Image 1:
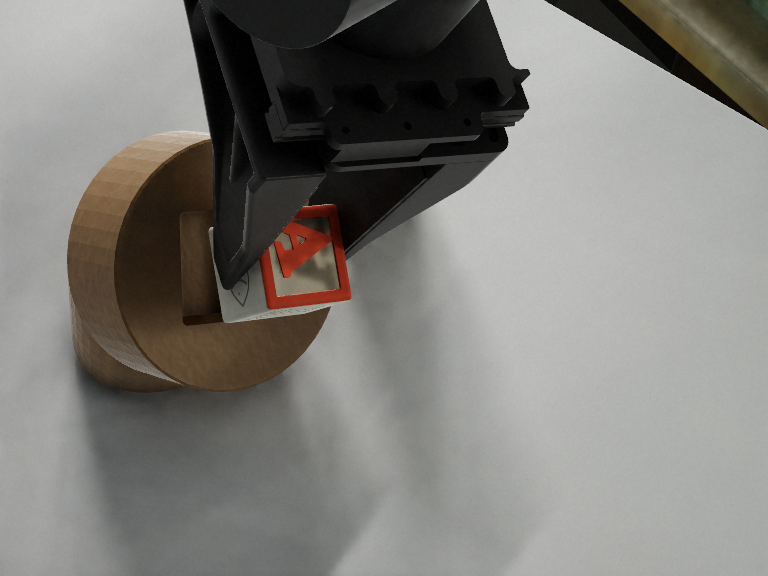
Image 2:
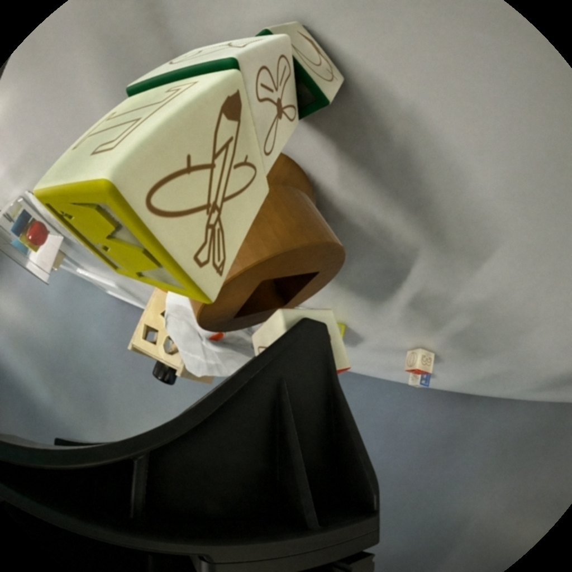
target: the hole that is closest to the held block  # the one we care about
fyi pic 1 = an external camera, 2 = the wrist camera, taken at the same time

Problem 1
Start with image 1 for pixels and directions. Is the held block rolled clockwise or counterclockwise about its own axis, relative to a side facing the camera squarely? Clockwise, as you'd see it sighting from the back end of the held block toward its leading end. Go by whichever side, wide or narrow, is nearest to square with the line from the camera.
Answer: clockwise
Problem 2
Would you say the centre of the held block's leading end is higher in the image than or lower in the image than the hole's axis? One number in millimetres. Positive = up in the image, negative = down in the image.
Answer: -0.4
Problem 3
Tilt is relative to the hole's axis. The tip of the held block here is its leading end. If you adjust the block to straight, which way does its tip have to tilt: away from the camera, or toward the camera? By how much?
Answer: Toward the camera, 4.2 degrees
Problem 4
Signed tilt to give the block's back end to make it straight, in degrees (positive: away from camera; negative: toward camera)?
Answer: +4.2°
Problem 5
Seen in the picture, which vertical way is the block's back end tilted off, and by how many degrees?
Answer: Up, 13.9°
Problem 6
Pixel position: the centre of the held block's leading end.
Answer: (256, 271)
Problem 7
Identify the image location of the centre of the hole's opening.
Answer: (231, 264)
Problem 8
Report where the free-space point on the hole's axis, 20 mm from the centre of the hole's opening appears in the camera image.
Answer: (262, 271)
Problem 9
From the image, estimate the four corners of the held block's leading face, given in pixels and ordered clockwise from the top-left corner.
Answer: (206, 228), (289, 219), (305, 313), (222, 324)
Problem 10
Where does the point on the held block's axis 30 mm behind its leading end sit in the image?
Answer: (302, 256)
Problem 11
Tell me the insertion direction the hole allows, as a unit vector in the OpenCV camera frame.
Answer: [-0.54, -0.11, 0.83]
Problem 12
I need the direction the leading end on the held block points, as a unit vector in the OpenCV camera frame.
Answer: [-0.52, 0.14, 0.84]
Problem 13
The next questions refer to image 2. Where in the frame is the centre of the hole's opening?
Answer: (275, 295)
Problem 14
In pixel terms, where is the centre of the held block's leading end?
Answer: (290, 322)
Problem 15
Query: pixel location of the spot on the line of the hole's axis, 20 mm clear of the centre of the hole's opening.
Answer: (293, 330)
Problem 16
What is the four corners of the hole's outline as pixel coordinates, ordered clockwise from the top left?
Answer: (261, 280), (320, 271), (285, 305), (232, 319)
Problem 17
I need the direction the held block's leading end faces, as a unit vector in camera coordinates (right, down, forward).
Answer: [-0.24, -0.84, 0.48]
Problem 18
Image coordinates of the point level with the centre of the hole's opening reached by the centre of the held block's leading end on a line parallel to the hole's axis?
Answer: (276, 295)
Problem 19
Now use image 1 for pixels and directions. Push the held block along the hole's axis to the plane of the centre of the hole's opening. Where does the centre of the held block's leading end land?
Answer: (232, 266)
